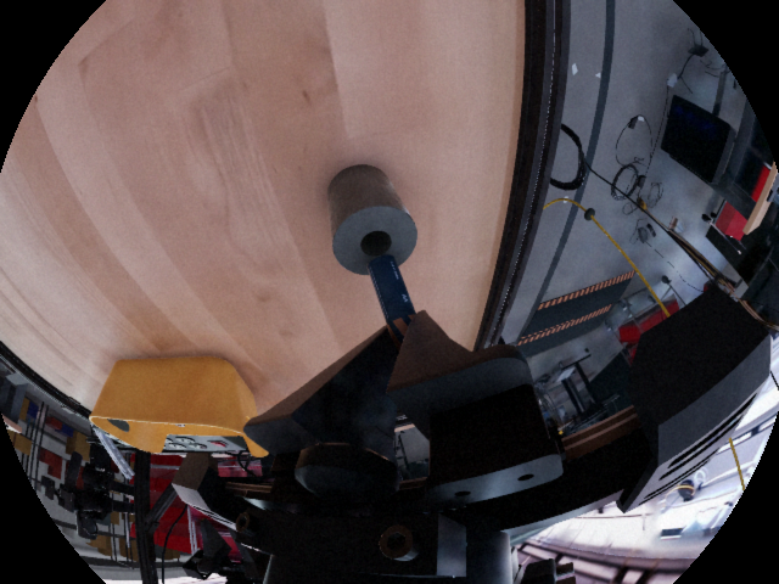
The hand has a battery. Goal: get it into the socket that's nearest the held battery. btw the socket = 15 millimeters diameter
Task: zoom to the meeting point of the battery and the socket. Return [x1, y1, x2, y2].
[320, 200, 470, 350]
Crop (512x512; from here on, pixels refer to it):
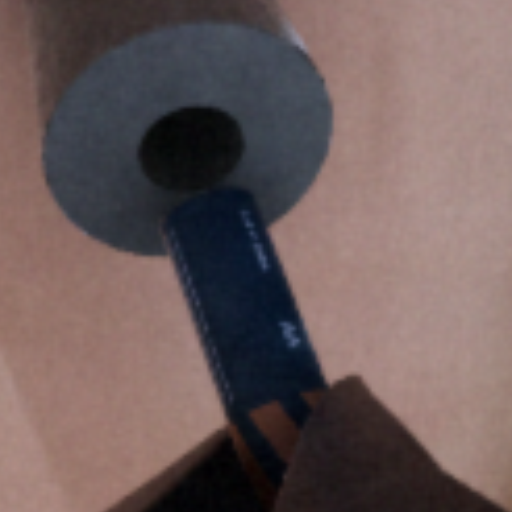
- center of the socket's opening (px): [191, 150]
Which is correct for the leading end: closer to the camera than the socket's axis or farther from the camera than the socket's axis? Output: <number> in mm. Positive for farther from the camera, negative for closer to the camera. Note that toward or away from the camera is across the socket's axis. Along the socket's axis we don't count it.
8.0
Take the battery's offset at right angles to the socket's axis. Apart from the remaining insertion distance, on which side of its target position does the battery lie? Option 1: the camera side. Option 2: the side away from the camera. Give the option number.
2
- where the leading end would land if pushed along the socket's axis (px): [201, 192]
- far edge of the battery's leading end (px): [212, 228]
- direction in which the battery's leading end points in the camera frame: [-0.33, -0.90, 0.28]
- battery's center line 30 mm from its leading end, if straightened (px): [259, 370]
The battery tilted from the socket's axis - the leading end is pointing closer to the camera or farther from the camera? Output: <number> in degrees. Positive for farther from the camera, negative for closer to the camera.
-25
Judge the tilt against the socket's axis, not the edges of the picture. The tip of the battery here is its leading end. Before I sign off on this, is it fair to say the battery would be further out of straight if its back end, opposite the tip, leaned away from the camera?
Yes
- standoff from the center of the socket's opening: 4.2 mm
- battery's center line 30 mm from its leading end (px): [278, 407]
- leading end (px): [207, 210]
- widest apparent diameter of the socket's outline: 108 px
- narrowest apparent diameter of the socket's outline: 83 px
